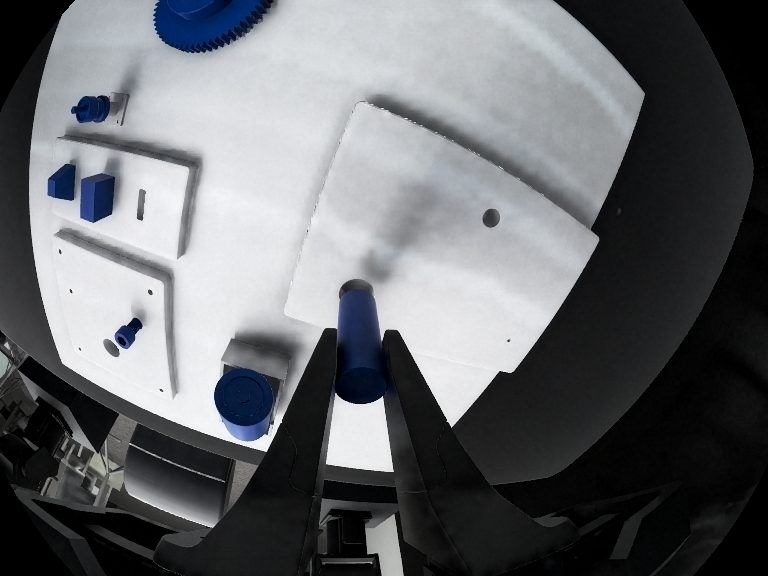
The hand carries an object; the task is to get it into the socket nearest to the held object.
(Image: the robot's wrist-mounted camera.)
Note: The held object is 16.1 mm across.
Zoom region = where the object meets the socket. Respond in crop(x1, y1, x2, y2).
crop(260, 220, 440, 400)
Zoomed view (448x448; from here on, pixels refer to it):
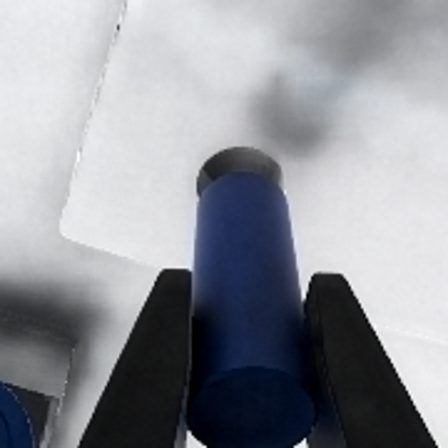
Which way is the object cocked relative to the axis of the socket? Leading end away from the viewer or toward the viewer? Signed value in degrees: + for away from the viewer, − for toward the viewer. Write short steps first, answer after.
If it were straight, the object would be seen about 31° from end-on
It's seen about 30° from end-on
Its tail end leans 31 - 30 = 1° toward the viewer, so its leading end points away from the viewer
=> +1
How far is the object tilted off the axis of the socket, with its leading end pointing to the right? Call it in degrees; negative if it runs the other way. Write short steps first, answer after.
Leading end at (242, 211)
30 mm back along its center line: (247, 319)
If it were straight, that would be at (247, 323)
The difference has a component of 0.6 px to the left
At about 7.16 px/mm, that's 0.6 / 7.16 = 0.1 mm
Its tail end leans asin(0.1 / 30) = 0° that way
=> 0
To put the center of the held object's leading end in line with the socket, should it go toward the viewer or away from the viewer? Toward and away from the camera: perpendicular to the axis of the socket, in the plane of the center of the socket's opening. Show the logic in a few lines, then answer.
Leading end at (242, 211), socket at (241, 186)
Gap along the axis ≈ 12.5 mm
Pushed straight in, it lands at (241, 177)
Its miss has a component of 9.6 px toward the viewer
Scale that way ≈ 4.6 px/mm
Offset = 9.6 / 4.6 = 2.1 mm
=> away
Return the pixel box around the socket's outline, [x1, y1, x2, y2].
[197, 147, 285, 223]
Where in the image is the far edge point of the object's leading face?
(244, 250)
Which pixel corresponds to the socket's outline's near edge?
(239, 147)
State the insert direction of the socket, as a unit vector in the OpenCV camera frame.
[-0.10, -0.47, 0.88]
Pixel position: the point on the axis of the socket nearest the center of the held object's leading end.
(242, 221)
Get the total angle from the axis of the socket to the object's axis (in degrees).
1
